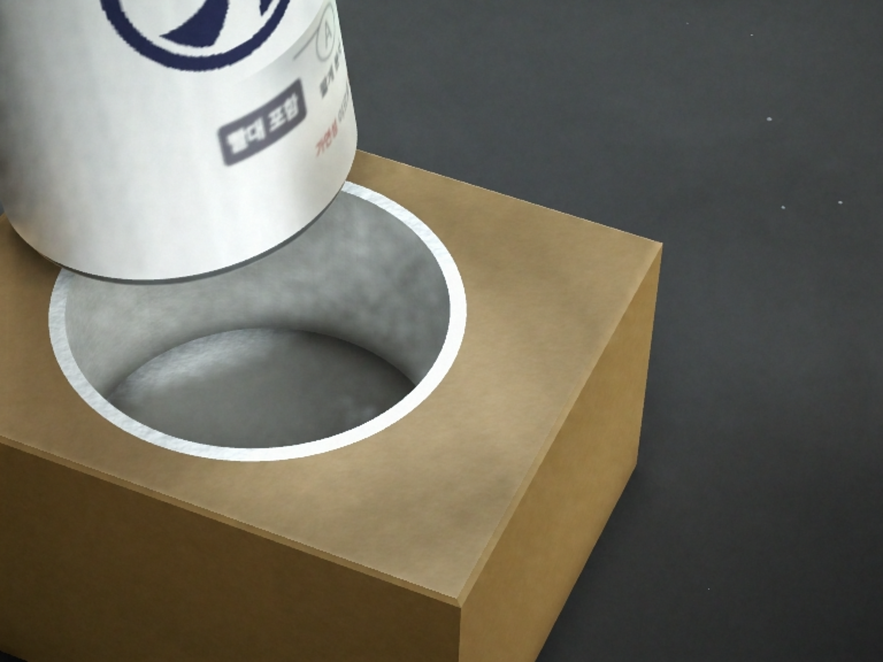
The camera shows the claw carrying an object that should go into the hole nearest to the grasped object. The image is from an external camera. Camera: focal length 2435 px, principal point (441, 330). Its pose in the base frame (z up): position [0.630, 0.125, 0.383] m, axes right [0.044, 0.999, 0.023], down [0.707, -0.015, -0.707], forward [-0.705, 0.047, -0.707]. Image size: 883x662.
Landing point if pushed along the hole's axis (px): (183, 206)
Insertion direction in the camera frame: [-0.02, 0.71, 0.71]
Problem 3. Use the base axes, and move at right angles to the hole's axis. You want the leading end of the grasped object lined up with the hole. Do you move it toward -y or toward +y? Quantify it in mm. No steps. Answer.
+y, 12.9 mm
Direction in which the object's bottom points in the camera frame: [0.10, 0.70, 0.71]
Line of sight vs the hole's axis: 46°
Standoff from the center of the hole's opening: 8.9 mm
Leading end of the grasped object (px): (180, 166)
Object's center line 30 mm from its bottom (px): (147, 25)
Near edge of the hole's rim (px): (268, 448)
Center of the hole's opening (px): (258, 306)
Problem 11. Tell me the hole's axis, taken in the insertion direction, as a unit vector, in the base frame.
[0.00, 0.00, -1.00]
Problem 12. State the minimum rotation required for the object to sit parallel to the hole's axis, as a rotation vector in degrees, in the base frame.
[-7, 0, 0]
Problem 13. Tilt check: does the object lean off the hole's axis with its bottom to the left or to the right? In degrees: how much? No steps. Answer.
Right, 7°
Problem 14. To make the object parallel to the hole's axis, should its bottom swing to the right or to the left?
Left
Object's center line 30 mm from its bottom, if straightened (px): (170, 24)
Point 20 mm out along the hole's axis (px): (254, 215)
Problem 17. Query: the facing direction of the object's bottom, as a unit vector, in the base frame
[0.00, 0.13, -0.99]
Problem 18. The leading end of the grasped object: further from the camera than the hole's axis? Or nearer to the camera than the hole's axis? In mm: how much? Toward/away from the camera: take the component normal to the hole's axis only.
Further, 25.3 mm
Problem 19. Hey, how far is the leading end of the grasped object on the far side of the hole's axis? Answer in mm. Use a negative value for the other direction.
25.3
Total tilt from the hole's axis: 7°
